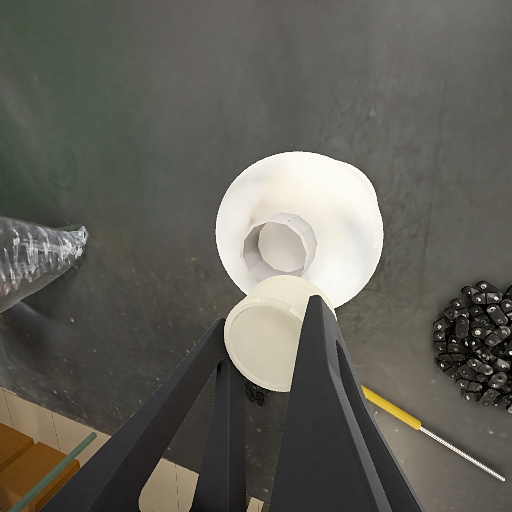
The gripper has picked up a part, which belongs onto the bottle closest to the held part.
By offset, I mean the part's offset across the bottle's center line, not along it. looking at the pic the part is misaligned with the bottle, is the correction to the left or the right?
to the left
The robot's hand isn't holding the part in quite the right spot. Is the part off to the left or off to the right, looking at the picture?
It's off to the right.
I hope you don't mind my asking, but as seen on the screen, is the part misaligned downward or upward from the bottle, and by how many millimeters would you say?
Downward, 25.6 mm
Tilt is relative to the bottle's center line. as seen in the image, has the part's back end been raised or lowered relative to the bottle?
it's been raised.
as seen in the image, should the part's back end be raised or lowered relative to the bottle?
it should be lowered.
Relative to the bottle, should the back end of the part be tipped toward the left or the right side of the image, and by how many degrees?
Toward the right side, 3 degrees
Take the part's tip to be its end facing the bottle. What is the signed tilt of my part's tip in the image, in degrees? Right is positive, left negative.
3°
